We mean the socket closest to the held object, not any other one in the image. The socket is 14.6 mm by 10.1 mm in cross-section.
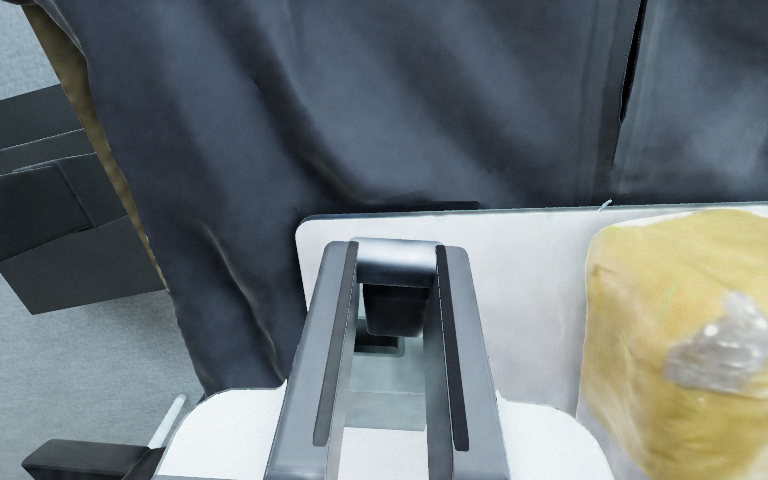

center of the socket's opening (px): [373, 335]
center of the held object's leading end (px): [395, 322]
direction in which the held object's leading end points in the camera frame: [0.01, 0.70, 0.71]
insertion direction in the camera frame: [0.01, 0.72, 0.69]
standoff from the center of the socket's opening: 13 mm
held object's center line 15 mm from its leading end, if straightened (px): [396, 282]
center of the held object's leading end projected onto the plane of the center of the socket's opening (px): [394, 348]

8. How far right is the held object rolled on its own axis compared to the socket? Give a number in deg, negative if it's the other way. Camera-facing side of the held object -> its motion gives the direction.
-1.1

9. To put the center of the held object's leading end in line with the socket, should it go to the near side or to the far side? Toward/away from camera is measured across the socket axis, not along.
far side

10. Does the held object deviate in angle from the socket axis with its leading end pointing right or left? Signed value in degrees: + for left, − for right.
0.0

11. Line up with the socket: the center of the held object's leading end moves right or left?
left

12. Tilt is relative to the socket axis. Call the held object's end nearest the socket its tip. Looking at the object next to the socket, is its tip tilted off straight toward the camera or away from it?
Its tip is tilted off away from the camera.

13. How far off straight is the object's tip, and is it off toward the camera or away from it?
1.9°, away from the camera

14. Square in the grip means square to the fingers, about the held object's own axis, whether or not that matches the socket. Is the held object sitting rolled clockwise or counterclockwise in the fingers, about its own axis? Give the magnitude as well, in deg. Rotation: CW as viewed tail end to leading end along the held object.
1.4 degrees clockwise

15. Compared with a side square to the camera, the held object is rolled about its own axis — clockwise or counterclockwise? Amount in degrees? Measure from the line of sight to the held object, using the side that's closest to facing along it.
1.1 degrees clockwise
